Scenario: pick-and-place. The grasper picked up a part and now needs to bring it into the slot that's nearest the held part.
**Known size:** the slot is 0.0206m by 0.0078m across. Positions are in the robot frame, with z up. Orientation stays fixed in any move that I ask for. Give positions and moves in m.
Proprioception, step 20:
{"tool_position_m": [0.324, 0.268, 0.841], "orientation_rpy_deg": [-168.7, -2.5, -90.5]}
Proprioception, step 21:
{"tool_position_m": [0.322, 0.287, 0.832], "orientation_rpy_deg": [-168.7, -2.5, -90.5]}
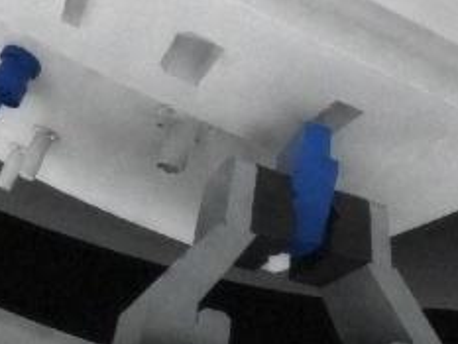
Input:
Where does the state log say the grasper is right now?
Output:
[0.322, 0.287, 0.832]
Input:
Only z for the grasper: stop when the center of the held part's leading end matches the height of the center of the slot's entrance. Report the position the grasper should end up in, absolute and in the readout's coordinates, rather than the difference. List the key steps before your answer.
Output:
Now at [0.322, 0.287, 0.832]
Move by [0.000, 0.000, -0.008]
x: 0.322 + 0.000 = 0.322
y: 0.287 + 0.000 = 0.287
z: 0.832 - 0.008 = 0.824
=> [0.322, 0.287, 0.824]
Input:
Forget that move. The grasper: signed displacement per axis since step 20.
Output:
[-0.002, 0.019, -0.009]
